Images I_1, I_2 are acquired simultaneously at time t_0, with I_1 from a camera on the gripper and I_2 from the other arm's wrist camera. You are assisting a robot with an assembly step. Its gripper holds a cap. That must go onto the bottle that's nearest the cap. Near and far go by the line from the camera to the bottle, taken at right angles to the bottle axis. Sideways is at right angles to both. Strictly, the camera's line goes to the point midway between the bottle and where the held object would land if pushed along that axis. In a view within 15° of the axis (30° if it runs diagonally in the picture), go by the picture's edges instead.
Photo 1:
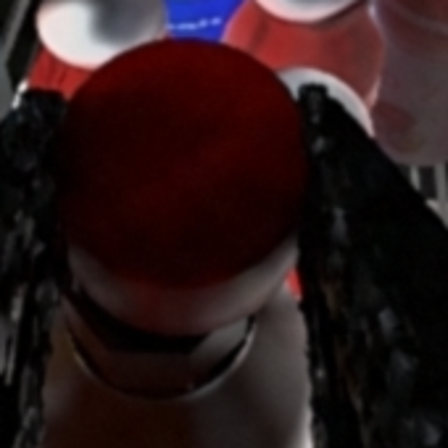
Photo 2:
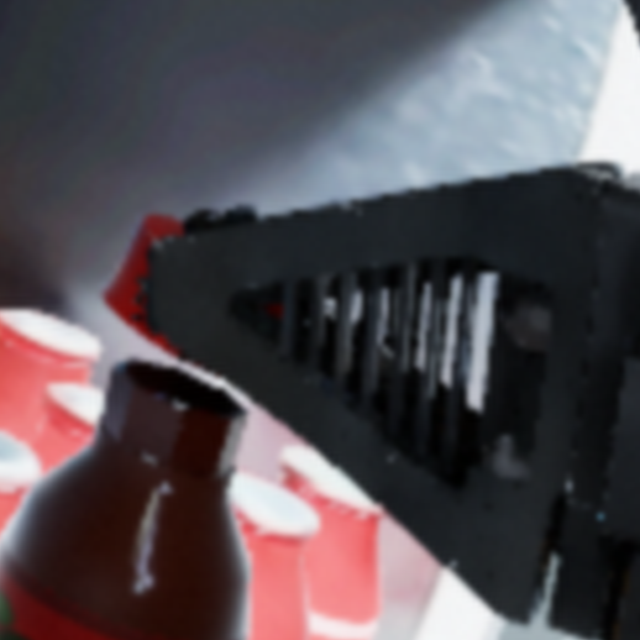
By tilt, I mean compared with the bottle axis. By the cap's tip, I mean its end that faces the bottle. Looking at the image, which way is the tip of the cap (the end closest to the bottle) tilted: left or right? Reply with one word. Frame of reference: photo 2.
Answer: left
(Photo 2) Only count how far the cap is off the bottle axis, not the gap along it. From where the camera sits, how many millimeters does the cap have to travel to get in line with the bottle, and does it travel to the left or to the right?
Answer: 2.2 mm, to the right
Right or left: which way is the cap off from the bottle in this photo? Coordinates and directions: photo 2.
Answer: It's off to the left.
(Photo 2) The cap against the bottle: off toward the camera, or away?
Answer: away
